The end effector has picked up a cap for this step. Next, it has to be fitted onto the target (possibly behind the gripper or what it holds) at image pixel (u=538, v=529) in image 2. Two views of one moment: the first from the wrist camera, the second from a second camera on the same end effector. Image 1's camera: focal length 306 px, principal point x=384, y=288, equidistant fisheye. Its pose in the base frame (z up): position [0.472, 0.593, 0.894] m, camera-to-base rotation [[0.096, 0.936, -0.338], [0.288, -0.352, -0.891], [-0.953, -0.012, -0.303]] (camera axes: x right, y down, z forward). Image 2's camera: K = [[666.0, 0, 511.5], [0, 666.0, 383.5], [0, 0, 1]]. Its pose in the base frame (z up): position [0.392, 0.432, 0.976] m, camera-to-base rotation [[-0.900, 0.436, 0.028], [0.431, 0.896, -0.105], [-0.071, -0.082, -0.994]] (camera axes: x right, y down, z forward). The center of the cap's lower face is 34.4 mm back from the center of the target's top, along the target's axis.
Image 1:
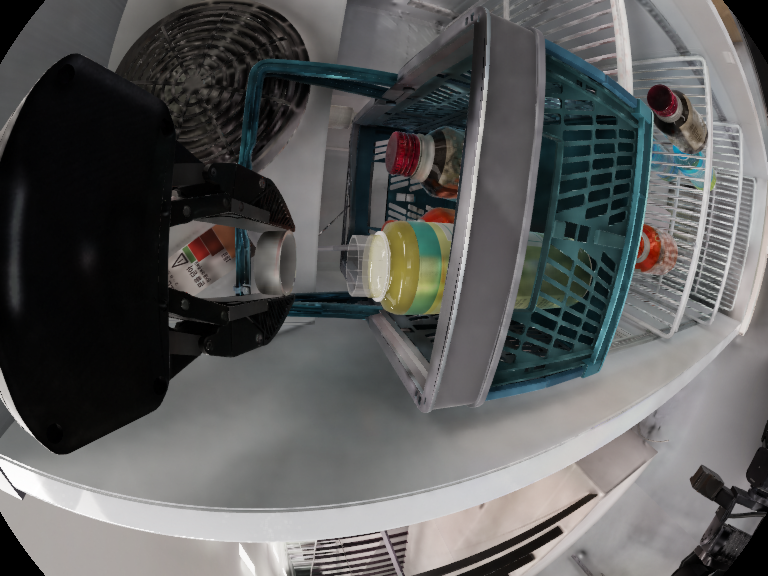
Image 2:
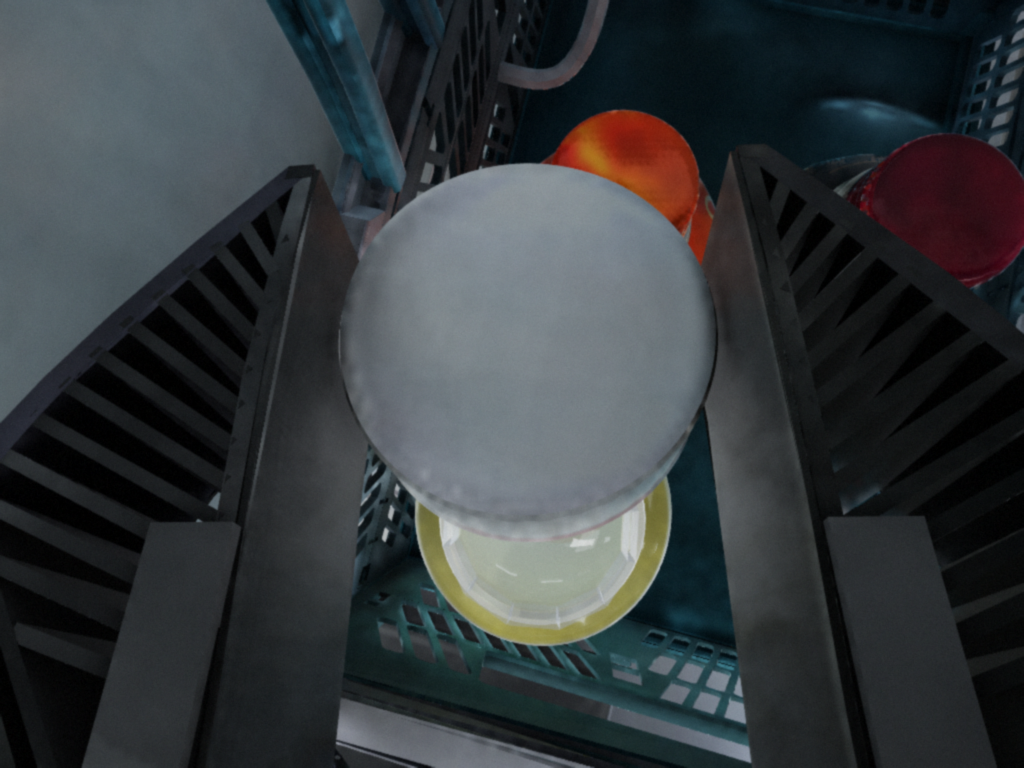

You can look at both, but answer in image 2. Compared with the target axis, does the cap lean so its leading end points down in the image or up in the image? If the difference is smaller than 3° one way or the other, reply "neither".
down

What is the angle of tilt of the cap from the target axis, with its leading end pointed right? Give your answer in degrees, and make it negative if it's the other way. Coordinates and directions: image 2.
0

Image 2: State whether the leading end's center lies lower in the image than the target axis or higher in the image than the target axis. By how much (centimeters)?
higher, 2.29 cm

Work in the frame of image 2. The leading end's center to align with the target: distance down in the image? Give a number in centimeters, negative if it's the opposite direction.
2.29
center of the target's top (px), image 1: x=351, y=265
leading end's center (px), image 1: x=288, y=263
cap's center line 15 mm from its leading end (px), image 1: x=265, y=262
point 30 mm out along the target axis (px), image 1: x=296, y=264
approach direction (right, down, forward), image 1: [0.95, 0.01, 0.30]
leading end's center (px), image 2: x=531, y=377
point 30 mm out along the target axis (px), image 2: x=531, y=561
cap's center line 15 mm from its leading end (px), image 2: x=526, y=324
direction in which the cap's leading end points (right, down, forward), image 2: [0.06, 0.35, 0.94]
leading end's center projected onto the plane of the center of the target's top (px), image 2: x=539, y=395
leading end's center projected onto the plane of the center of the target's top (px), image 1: x=344, y=264
